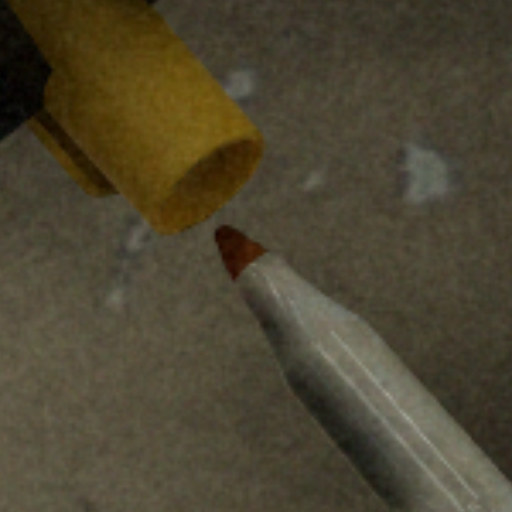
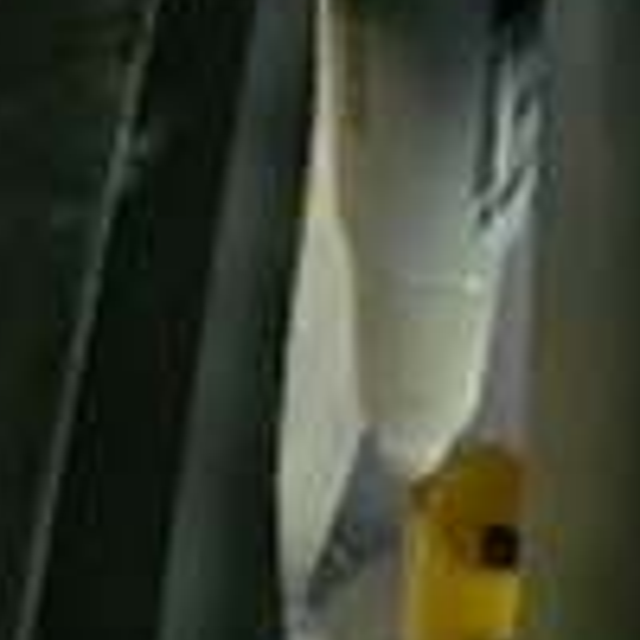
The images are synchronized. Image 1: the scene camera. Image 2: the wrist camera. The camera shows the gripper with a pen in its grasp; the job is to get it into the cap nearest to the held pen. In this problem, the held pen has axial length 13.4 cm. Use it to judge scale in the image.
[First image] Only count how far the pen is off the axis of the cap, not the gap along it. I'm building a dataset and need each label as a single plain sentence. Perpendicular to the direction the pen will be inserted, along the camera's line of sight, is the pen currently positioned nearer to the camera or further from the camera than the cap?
It is positioned further from the camera.
